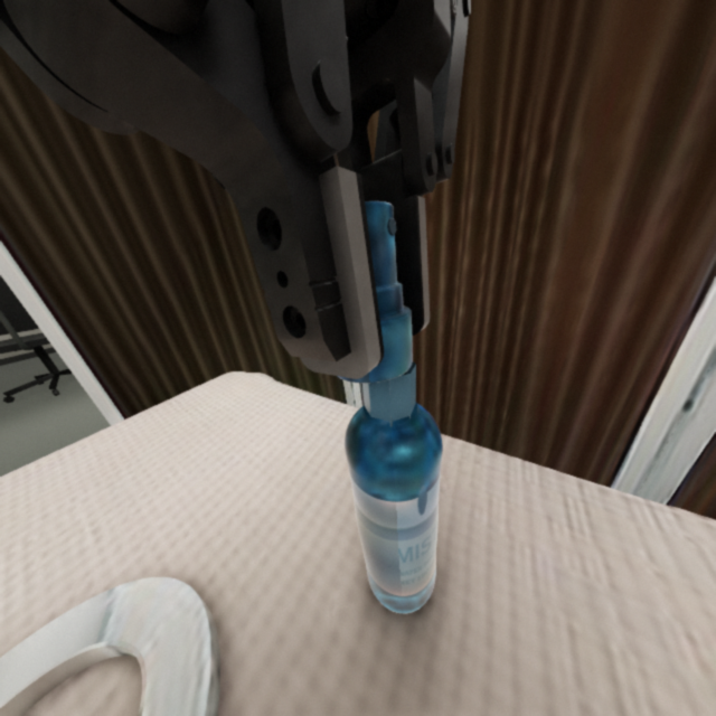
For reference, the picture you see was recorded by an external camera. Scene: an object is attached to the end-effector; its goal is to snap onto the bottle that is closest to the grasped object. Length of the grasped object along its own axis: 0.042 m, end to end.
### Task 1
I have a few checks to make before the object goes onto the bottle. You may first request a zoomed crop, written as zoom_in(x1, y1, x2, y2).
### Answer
zoom_in(320, 330, 470, 480)
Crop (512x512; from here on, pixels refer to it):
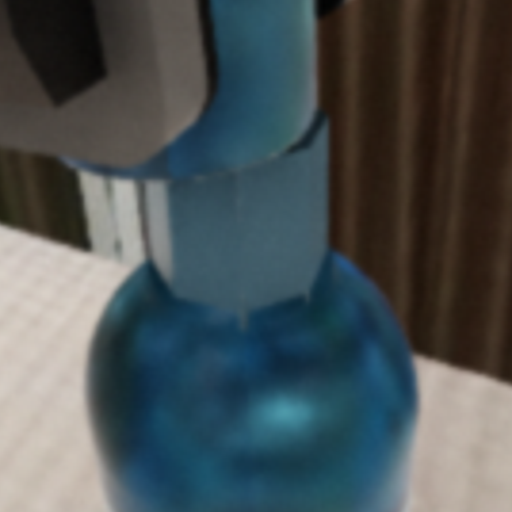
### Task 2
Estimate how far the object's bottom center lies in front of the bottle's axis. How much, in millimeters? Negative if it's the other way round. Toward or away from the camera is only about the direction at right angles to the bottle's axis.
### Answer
7.4
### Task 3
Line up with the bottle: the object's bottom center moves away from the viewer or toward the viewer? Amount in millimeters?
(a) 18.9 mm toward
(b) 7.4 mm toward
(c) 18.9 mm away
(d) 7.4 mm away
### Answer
d
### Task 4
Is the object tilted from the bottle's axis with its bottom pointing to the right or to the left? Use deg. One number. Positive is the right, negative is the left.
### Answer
-1
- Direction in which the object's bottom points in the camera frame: [0.09, 0.92, 0.39]
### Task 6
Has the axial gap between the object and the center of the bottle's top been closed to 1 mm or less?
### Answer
No
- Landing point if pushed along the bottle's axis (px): (180, 156)
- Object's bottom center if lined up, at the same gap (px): (229, 83)
